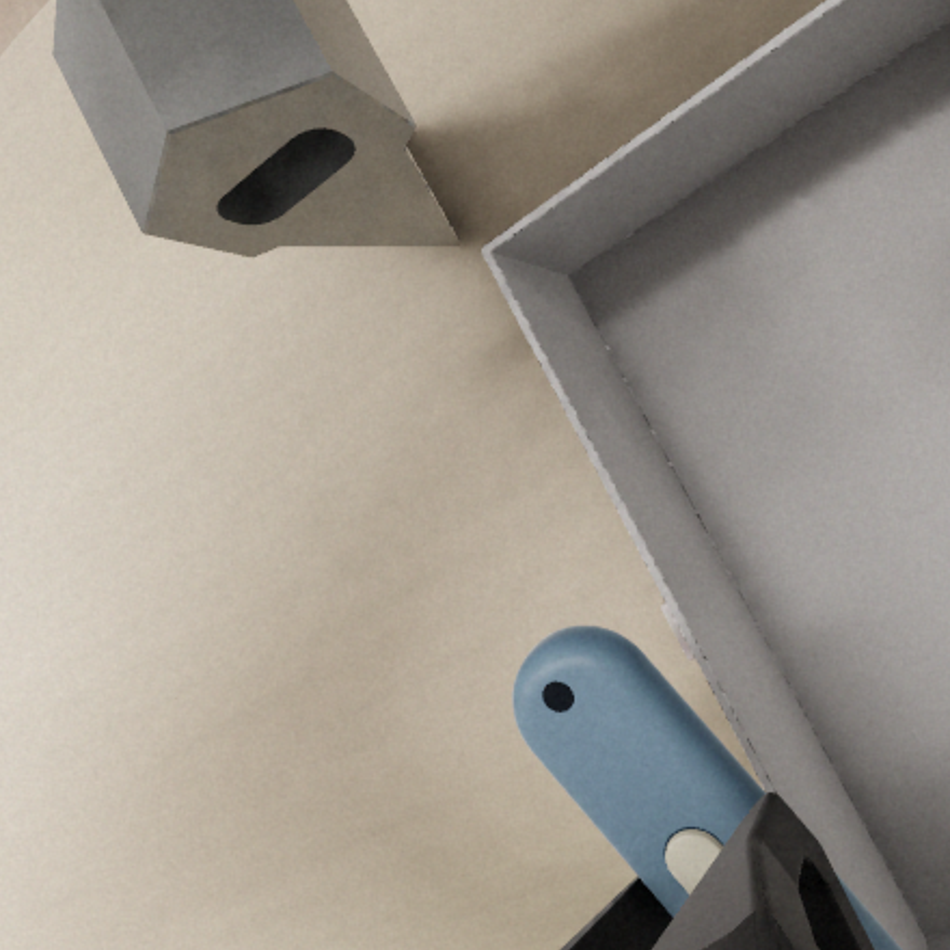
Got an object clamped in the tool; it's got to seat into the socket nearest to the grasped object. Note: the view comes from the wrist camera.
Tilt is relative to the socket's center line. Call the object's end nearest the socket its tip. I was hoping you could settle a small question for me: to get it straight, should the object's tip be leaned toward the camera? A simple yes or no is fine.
No
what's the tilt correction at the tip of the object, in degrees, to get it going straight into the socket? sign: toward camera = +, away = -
-2°
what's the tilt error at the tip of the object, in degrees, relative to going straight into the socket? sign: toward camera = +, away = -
+2°
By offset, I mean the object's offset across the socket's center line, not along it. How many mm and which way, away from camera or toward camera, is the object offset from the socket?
14 mm toward the camera.
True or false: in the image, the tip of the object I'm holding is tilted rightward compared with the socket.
False
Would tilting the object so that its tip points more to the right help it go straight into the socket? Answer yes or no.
yes
